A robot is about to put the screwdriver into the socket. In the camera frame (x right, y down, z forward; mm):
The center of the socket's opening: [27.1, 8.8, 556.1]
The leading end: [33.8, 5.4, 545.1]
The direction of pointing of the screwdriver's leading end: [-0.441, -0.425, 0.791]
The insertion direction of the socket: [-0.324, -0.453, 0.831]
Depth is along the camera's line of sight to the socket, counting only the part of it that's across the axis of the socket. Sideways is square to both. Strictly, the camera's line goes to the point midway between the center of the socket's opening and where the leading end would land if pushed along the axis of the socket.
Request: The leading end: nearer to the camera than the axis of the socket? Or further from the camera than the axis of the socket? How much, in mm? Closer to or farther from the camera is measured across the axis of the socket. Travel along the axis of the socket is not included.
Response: Nearer, 5 mm
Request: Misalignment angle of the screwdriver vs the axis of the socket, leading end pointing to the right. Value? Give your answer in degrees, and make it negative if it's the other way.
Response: -6.1
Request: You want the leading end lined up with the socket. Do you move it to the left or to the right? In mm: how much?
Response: Left, 8 mm
